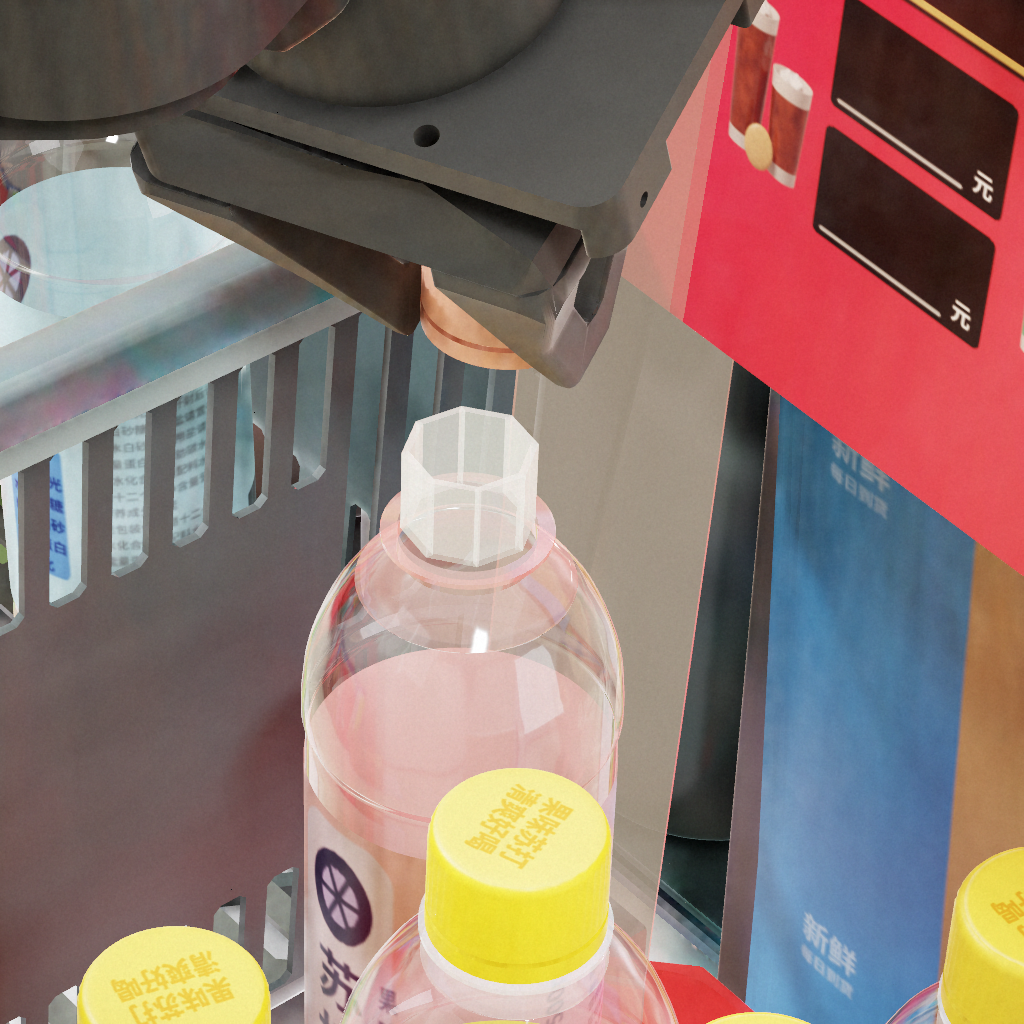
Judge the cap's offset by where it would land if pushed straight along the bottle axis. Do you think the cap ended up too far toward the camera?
Yes
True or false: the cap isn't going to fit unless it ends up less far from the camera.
False
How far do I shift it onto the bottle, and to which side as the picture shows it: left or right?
5.6 mm to the left
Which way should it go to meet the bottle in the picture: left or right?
Left
